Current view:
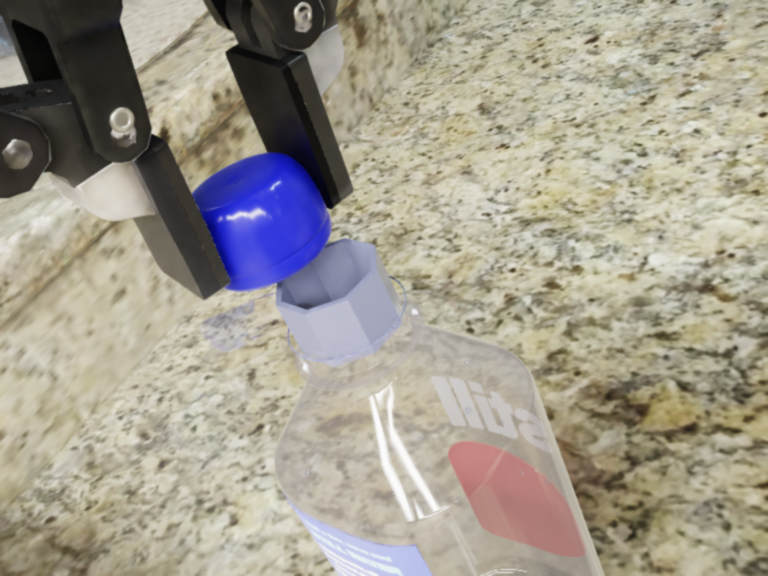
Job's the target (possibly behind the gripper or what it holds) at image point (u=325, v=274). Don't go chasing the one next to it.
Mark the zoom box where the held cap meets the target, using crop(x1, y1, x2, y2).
crop(130, 80, 460, 410)
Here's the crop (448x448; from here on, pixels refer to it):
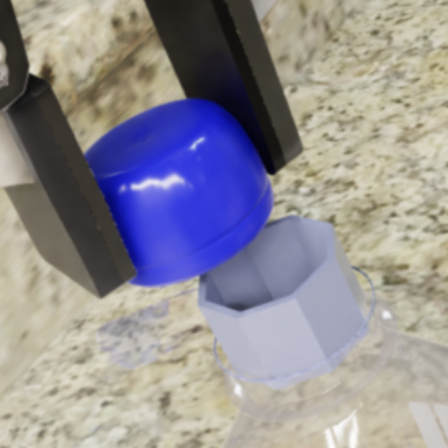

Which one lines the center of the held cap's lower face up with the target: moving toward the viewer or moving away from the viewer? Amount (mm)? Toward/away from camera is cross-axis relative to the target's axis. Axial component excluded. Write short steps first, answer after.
Bottom at (196, 235), target at (265, 263)
Gap along the axis ≈ 4.0 mm
Pushed straight on, it lands at (205, 252)
Its miss has a component of 37.4 px away from the viewer
Scale that way ≈ 3.01 px/mm
Offset = 37.4 / 3.01 = 12.4 mm
Final answer: 12.4 mm toward

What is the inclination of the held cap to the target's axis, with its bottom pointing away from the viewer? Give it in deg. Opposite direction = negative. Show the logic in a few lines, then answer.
If it were straight, the held cap would be seen about 60° from end-on
It's seen about 65° from end-on
Its upper end leans 65 - 60 = 5° away from the viewer, so its bottom points toward the viewer
Final answer: -5

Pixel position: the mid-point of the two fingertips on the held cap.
(175, 204)

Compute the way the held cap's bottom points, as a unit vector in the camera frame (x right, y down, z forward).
[0.37, 0.78, 0.51]

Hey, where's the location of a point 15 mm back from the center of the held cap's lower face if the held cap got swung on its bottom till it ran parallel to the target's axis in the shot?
(159, 166)
